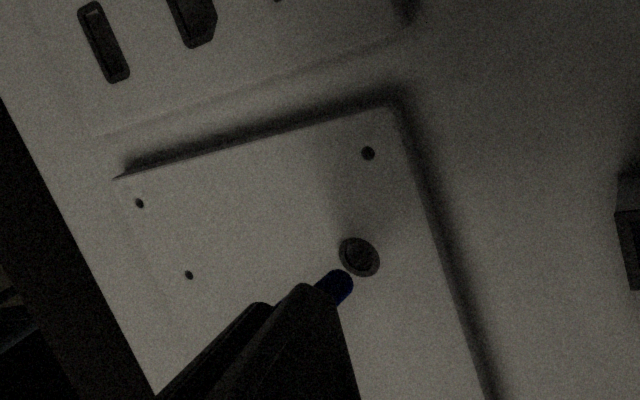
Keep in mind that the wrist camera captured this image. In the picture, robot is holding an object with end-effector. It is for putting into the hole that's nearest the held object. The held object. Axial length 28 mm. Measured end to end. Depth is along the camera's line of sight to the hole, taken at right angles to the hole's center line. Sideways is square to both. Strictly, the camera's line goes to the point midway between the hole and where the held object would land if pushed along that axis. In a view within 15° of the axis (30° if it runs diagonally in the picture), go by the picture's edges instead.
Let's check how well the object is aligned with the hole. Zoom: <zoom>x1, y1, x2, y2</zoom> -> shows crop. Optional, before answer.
<zoom>300, 220, 410, 330</zoom>
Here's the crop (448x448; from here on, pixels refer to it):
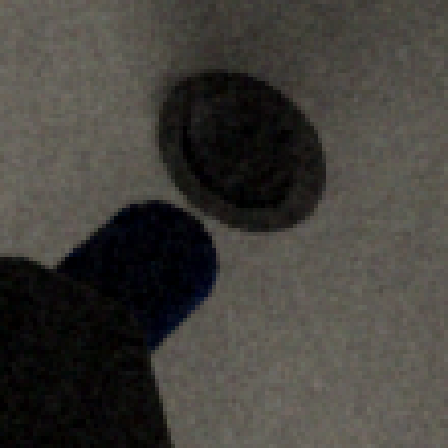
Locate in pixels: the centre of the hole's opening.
(239, 153)
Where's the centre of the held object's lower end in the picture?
(162, 255)
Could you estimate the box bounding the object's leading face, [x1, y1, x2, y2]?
[106, 198, 219, 312]
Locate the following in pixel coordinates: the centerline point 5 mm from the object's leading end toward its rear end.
(133, 282)
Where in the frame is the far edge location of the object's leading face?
(128, 295)
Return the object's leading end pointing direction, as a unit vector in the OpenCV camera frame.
[0.41, -0.22, 0.89]
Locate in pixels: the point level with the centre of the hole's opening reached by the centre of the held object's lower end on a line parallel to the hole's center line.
(216, 188)
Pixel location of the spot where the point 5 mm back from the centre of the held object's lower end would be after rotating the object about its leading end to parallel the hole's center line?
(129, 295)
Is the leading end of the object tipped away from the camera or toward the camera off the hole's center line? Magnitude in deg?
Away, 11.6°
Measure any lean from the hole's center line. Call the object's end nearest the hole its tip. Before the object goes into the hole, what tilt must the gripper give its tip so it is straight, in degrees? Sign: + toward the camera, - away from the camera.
+11.6°
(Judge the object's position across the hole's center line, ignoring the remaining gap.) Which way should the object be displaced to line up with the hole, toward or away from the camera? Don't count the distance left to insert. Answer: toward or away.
toward
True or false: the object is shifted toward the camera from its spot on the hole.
False
